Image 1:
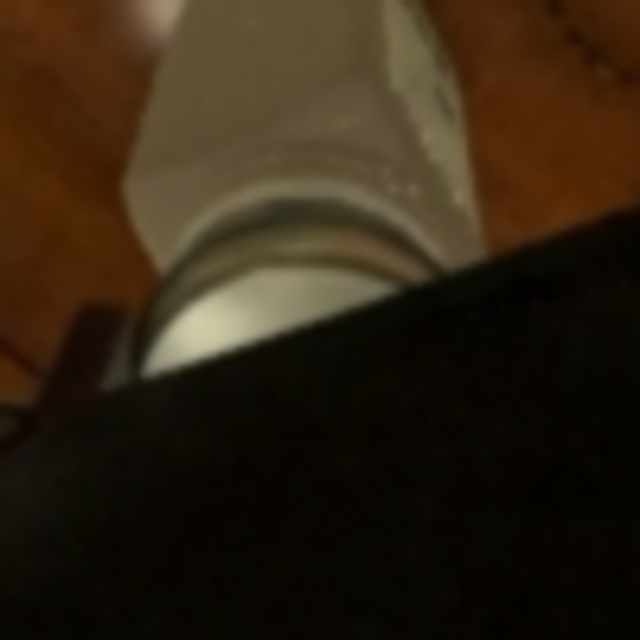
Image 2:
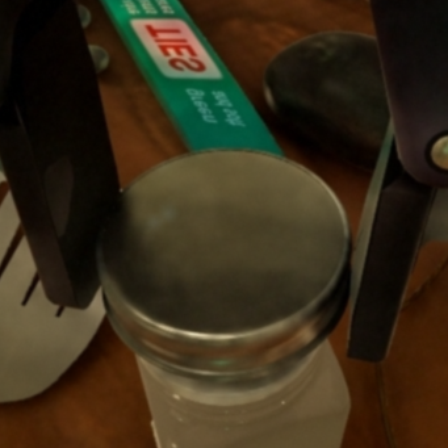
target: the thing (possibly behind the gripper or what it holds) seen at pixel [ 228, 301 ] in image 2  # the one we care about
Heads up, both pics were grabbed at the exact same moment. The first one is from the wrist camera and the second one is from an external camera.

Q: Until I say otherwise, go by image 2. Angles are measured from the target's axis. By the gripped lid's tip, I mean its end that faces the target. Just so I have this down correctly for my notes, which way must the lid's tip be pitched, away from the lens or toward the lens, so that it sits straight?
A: Away
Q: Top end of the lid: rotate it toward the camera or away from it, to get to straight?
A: Toward
